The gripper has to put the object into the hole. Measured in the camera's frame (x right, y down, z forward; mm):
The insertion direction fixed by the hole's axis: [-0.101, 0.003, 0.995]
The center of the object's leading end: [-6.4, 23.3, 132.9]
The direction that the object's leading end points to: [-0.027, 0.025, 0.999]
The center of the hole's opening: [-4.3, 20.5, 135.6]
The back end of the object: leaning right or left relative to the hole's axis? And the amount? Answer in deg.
4° left
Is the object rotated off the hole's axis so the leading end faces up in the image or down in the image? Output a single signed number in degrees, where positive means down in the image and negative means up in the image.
+1
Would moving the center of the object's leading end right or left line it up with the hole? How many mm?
2 mm right
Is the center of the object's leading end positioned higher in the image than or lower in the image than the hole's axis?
Lower
